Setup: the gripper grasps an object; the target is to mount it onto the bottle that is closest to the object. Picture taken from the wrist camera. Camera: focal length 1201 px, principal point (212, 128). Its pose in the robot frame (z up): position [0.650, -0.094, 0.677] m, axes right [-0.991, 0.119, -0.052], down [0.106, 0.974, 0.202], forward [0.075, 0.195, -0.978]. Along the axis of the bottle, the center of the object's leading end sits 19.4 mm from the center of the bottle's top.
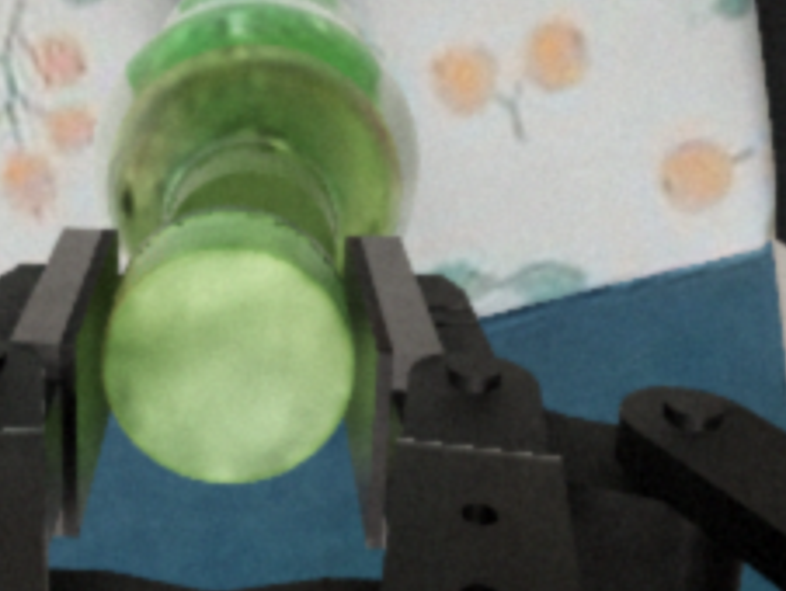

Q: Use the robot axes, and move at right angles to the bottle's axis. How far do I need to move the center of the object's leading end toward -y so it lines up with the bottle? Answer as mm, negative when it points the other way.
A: 1.9
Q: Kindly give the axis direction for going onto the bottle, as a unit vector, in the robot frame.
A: [0.00, 0.00, -1.00]
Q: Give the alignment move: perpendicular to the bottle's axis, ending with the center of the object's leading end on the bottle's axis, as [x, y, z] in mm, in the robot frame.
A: [-2.1, -1.9, 0.0]
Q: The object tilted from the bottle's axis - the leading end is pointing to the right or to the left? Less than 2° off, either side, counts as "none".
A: none
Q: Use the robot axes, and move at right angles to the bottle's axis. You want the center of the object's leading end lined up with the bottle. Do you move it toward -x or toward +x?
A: -x
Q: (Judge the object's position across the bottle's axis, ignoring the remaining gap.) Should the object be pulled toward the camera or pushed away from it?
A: pulled
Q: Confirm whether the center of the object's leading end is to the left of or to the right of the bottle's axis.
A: Left
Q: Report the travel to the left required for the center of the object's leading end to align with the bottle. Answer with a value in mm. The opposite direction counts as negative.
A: -1.7
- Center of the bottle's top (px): (248, 256)
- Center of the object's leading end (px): (230, 318)
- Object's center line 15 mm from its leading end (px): (227, 363)
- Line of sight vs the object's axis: 21°
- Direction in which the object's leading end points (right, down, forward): [0.04, -0.20, 0.98]
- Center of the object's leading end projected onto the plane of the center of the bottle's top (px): (235, 270)
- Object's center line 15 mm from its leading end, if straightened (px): (226, 363)
